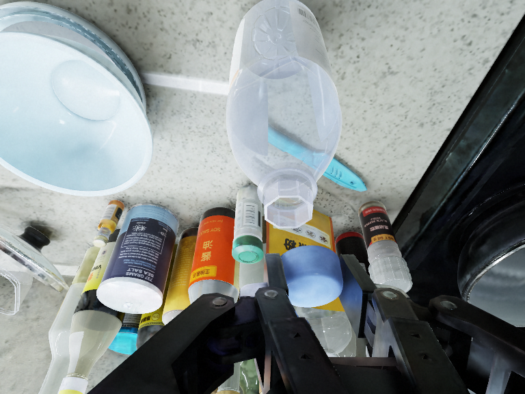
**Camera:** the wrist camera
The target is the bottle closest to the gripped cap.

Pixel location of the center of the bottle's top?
(288, 212)

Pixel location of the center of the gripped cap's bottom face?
(307, 265)

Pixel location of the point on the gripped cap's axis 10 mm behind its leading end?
(309, 282)

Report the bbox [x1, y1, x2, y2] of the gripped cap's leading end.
[275, 244, 339, 283]

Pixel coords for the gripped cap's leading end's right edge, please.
(339, 262)

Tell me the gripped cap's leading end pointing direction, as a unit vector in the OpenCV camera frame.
[-0.02, -0.68, 0.73]

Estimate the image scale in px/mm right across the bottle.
1.9

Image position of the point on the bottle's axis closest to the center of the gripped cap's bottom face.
(290, 247)

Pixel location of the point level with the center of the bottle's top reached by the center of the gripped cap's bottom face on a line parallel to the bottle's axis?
(303, 231)

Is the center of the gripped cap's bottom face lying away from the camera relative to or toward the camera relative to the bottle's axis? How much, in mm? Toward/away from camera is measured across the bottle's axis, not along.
15.8 mm away

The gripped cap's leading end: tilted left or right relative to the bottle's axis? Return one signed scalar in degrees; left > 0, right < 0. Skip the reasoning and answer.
+1.7

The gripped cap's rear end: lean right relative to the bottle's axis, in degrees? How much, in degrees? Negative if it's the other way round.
+1.7

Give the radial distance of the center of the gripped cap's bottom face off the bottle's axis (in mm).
17.4
